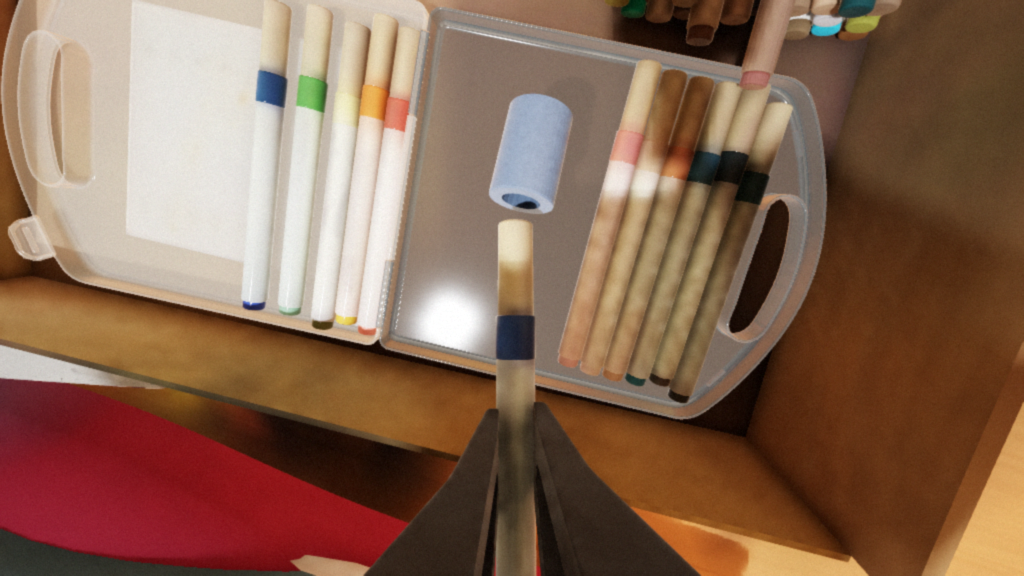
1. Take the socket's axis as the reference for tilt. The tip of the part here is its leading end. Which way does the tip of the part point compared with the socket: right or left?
Left

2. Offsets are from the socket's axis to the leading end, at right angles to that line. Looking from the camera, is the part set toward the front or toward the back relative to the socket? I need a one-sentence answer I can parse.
It is set toward the front.
